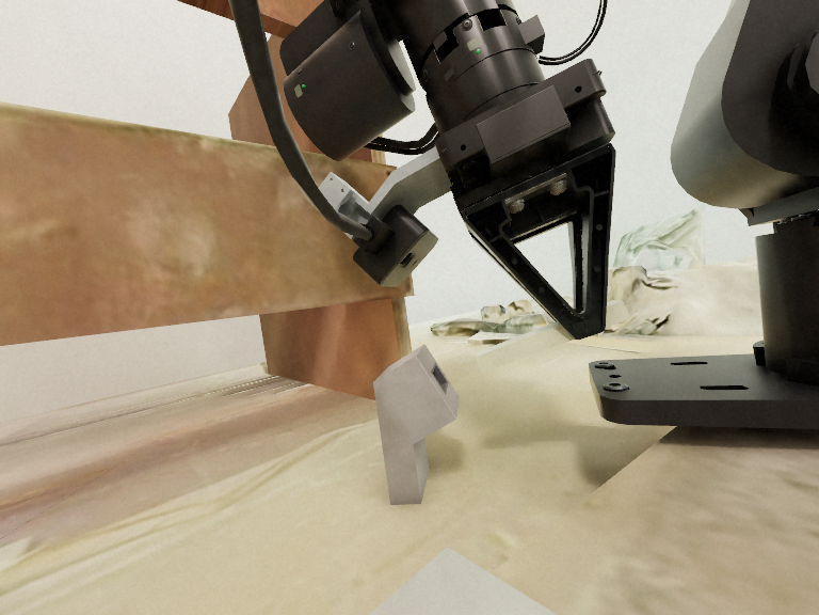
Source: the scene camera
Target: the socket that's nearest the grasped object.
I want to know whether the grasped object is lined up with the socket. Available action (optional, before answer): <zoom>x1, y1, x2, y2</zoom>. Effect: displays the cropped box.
<zoom>350, 260, 580, 490</zoom>
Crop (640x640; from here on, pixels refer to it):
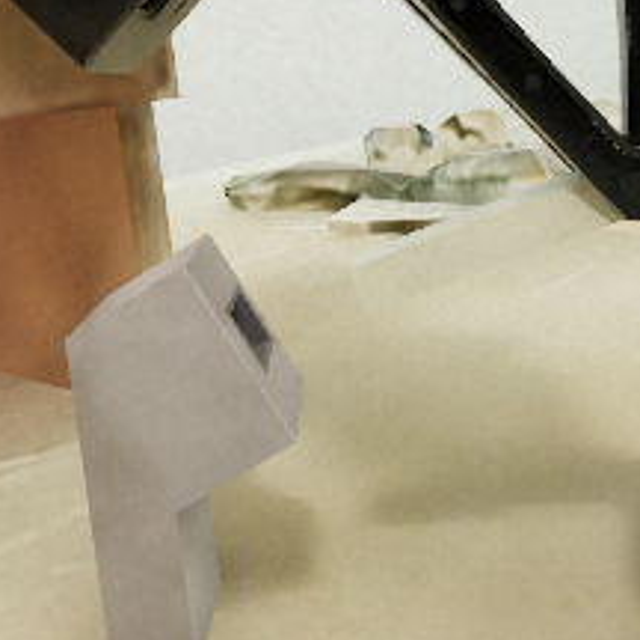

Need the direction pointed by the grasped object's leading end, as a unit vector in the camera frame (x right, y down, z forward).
[-0.89, 0.39, 0.25]

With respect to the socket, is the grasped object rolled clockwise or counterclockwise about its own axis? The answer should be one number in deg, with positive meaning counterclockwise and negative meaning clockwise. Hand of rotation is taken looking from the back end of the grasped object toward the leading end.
-4

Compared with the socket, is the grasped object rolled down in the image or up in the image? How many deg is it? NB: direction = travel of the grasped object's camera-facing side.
4 degrees up

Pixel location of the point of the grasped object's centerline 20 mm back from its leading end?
(456, 247)

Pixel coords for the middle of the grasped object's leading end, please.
(359, 283)

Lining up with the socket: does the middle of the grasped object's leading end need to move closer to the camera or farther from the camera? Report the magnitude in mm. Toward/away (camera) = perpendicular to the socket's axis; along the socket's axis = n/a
Unclear from this view: somewhere between 9 mm closer and 3 mm farther. I'd look again from closer, or from another side.

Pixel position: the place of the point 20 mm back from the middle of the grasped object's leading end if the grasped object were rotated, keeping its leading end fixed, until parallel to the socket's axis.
(447, 230)

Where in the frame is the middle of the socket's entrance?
(251, 326)

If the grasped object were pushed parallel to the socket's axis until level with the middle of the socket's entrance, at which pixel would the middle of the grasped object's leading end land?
(260, 343)

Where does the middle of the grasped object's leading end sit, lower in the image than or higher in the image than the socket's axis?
Lower

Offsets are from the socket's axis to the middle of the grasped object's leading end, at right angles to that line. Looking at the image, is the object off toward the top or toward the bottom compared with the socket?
It's off toward the bottom of the image.
